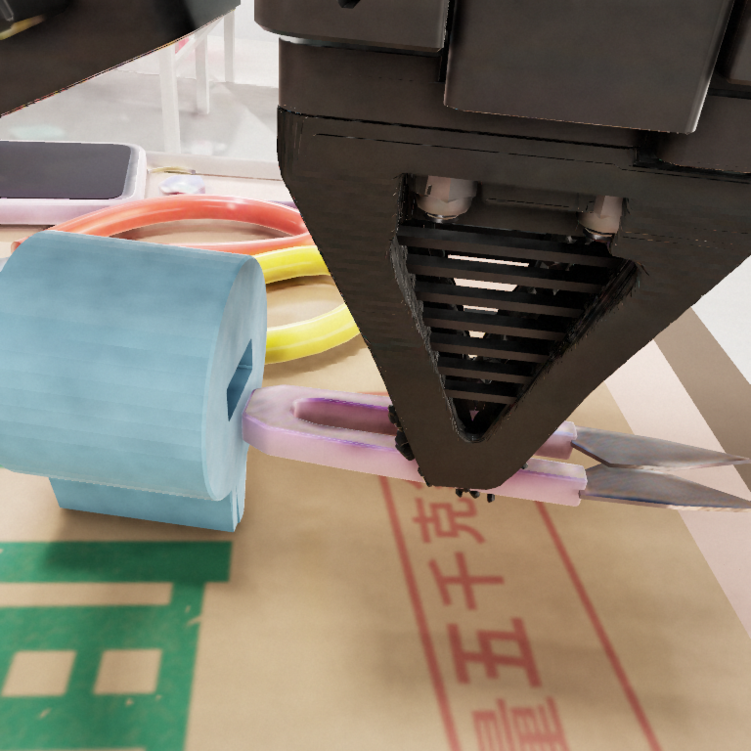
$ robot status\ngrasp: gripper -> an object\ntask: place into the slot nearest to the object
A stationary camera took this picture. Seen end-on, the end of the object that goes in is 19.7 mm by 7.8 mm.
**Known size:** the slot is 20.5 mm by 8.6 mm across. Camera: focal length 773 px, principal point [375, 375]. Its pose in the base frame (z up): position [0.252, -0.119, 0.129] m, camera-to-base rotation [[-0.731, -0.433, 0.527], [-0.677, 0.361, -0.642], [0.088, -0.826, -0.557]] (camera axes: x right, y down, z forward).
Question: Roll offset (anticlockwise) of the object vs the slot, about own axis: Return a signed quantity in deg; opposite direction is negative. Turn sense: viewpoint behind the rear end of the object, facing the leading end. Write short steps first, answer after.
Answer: Across its leading end, its midline runs from [246, 429] to [246, 399]
Matched to the slot, that would run from [246, 428] to [246, 399]
So it's rolled about 2° clockwise
So: -2

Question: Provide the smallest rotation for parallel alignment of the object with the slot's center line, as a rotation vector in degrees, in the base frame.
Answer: [-1, 1, -1]

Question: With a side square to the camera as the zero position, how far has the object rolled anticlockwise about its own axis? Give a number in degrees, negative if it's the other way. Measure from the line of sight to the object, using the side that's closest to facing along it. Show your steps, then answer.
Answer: Across its leading end, its midline runs from [246, 429] to [246, 399]
Square to the camera, that would run from [243, 432] to [249, 396]
So it's rolled about 35° anticlockwise
So: 35

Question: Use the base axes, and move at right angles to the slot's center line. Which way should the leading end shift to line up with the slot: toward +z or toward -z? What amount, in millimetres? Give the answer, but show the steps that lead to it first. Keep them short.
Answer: Move toward the bottom of the picture ≈ -7.1 mm, along [-0.36, 0.48, -0.80]
Move further from the camera ≈ -9.3 mm, along [0.48, -0.64, -0.60]
z: -7.1 × -0.8 + -9.3 × -0.6 = 11.3 mm
So: +z, 11.3 mm

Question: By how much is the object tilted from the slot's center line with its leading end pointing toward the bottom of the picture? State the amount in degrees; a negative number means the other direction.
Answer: 0

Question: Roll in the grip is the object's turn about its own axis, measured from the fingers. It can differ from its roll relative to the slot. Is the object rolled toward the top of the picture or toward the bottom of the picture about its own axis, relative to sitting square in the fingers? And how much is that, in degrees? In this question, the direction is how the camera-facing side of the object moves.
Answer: Up, 2°

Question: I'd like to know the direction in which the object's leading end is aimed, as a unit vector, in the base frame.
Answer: [0.79, 0.61, 0.02]

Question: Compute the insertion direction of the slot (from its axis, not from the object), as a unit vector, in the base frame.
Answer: [0.80, 0.60, 0.00]

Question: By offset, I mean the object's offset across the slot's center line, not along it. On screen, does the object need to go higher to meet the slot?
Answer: Yes

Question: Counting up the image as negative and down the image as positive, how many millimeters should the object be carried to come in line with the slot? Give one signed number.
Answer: -7.1 mm

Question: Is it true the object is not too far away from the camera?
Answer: No

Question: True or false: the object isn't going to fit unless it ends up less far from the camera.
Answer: True

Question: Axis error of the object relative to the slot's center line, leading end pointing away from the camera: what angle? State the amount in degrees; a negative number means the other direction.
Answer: -1

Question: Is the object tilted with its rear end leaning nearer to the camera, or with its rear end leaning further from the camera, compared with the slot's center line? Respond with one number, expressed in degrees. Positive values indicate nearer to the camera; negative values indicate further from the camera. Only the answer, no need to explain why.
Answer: -1

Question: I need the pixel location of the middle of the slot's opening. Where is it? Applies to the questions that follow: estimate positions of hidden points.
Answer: [240, 378]

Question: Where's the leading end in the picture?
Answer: [246, 414]

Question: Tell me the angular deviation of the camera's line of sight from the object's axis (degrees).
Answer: 80°

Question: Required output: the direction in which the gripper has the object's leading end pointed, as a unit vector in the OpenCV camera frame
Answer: [-0.99, -0.14, 0.02]

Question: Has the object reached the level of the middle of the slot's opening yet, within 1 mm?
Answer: Yes

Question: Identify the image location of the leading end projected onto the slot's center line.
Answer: [242, 378]

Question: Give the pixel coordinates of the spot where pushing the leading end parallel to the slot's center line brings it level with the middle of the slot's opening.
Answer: [244, 414]
